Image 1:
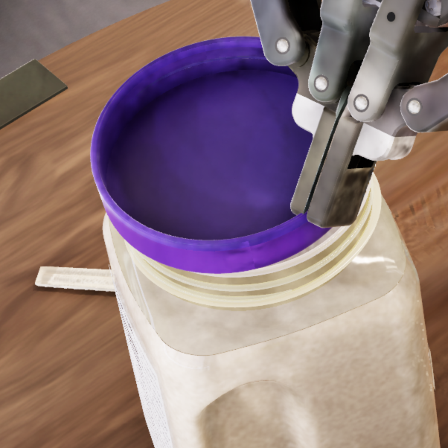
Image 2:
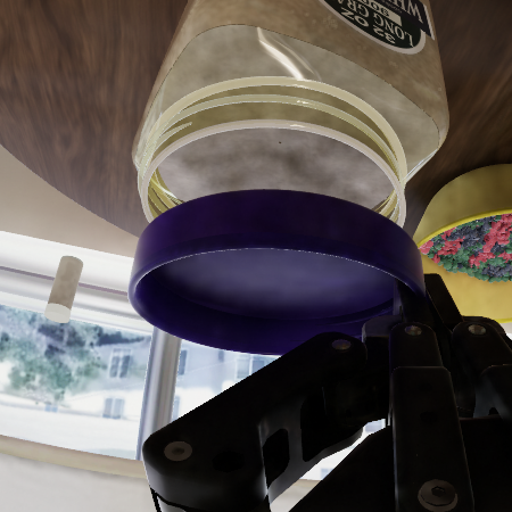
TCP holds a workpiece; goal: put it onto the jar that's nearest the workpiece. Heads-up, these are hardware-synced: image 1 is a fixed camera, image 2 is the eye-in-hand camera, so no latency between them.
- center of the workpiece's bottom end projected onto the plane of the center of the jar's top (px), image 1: (237, 197)

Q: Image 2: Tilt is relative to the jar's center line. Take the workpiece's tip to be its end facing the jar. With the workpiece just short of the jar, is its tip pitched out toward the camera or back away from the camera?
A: Out toward the camera
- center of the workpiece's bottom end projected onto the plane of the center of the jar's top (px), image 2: (282, 231)
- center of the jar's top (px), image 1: (245, 180)
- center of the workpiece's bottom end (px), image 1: (232, 169)
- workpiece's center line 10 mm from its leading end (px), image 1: (227, 149)
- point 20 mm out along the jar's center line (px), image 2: (266, 271)
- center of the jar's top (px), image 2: (271, 217)

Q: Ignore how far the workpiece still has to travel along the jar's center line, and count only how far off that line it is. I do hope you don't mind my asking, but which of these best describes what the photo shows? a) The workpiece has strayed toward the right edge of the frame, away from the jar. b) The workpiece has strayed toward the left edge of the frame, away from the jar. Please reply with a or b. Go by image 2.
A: a

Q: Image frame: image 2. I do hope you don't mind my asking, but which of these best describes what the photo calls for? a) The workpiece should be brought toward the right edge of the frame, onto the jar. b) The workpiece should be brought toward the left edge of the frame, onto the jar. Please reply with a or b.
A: b
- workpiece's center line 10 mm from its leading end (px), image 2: (278, 295)

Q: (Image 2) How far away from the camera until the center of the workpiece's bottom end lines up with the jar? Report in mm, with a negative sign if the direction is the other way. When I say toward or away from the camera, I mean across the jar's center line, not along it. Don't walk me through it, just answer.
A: -7.6

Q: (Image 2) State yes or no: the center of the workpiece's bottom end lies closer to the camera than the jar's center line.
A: no
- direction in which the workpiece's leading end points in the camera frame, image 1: [0.16, 0.67, 0.72]
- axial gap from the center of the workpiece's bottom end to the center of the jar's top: 13.8 mm
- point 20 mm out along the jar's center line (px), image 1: (238, 138)
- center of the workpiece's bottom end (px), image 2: (279, 266)

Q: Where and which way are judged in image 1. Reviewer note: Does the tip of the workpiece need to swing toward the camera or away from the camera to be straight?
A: The tip needs to swing 4° toward the camera.

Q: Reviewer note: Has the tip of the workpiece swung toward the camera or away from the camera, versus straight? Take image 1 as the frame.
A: The tip has swung 4° away from the camera.
